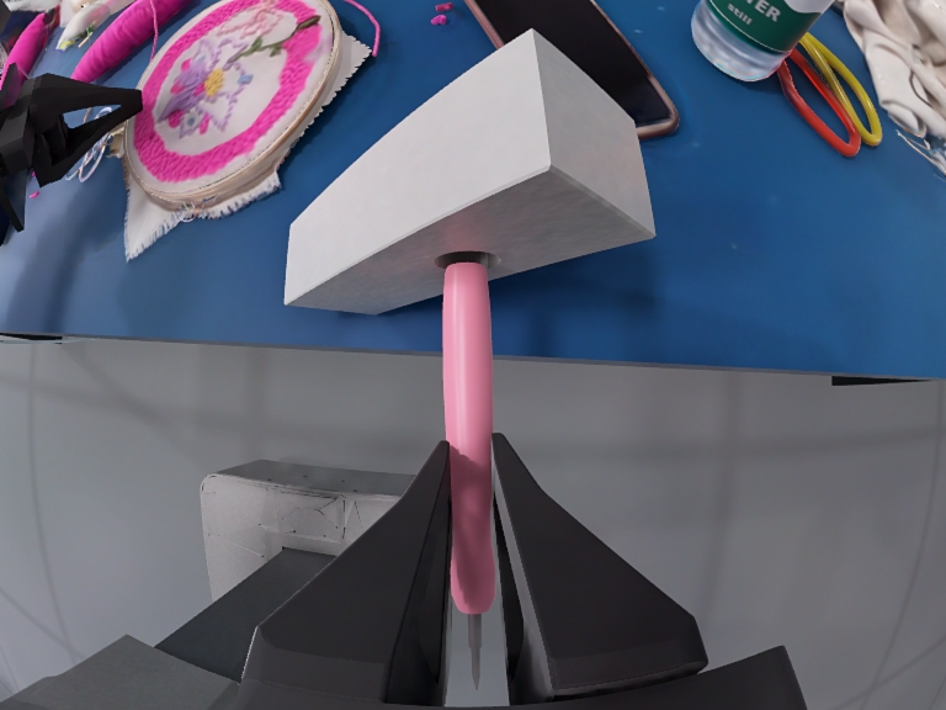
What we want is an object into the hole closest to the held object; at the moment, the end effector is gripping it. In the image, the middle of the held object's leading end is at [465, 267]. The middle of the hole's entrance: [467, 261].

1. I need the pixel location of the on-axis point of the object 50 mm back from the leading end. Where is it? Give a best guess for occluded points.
[469, 448]
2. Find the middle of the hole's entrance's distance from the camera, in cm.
11.3 cm
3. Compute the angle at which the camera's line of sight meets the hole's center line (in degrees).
72.2°
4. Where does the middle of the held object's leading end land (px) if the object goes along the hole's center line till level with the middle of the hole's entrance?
[465, 266]
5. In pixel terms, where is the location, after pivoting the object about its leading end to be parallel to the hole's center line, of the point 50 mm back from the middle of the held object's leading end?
[469, 448]
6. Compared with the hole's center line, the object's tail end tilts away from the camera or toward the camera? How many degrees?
away, 0.7°
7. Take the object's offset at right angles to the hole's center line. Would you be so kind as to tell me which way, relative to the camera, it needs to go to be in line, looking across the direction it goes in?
Toward the camera
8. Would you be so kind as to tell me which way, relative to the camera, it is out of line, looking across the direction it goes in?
Away from the camera
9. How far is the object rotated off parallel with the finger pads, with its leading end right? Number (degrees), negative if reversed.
-0.2
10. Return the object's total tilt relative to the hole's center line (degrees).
0.8°
